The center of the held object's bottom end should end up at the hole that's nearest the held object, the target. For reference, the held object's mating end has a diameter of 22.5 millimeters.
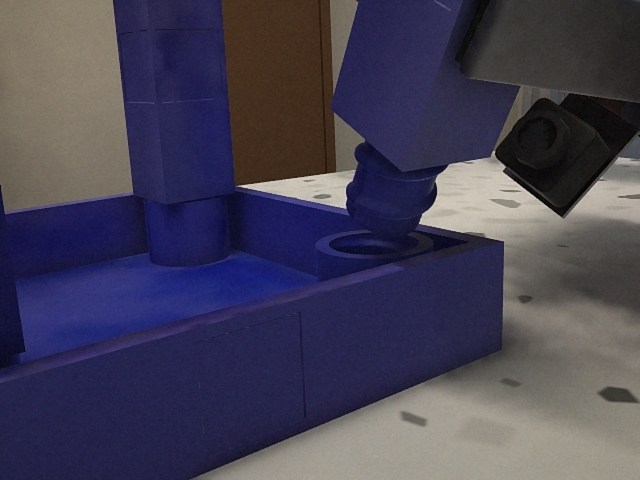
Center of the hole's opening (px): [373, 242]
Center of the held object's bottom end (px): [381, 214]
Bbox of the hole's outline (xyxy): [329, 232, 419, 254]
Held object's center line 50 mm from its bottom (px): [441, 40]
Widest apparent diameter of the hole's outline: 90 px
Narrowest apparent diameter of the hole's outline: 22 px
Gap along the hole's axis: 8 mm
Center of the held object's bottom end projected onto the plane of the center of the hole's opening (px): [382, 244]
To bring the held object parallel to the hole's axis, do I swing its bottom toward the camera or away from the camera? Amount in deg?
Toward, 21 degrees
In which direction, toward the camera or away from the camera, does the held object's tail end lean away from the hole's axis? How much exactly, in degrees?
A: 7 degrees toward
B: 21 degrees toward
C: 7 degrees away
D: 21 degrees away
B
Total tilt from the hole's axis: 27 degrees
